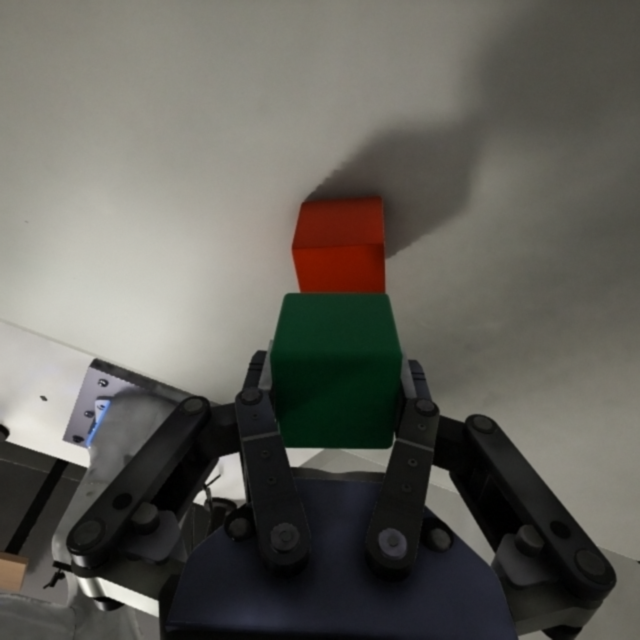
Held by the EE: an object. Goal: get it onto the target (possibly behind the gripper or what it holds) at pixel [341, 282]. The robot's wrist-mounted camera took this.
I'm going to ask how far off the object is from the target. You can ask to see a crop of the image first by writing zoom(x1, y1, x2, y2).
zoom(150, 170, 480, 500)
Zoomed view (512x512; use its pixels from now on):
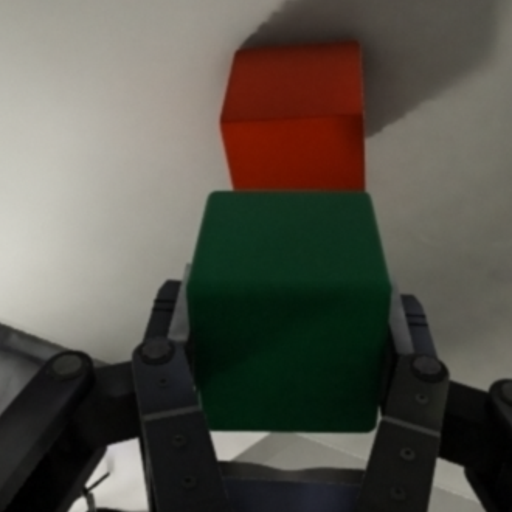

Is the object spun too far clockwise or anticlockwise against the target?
clockwise

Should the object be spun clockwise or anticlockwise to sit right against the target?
anticlockwise

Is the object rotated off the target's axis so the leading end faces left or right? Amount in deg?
Left, 3°

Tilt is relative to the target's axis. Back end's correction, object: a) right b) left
b

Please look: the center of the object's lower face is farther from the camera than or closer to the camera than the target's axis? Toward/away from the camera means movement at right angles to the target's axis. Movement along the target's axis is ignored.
Farther

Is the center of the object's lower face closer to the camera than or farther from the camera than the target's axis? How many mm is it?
Farther, 3.6 mm

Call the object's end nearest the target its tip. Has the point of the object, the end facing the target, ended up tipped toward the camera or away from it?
Away from it

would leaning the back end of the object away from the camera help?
yes
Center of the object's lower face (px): (288, 258)
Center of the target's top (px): (296, 174)
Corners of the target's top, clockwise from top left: (217, 121), (364, 113), (366, 221), (239, 225)
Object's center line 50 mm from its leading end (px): (289, 366)
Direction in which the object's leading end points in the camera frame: [0.03, -0.52, 0.86]
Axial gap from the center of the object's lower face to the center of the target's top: 38.2 mm
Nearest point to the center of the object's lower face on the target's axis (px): (290, 250)
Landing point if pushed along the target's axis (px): (294, 182)
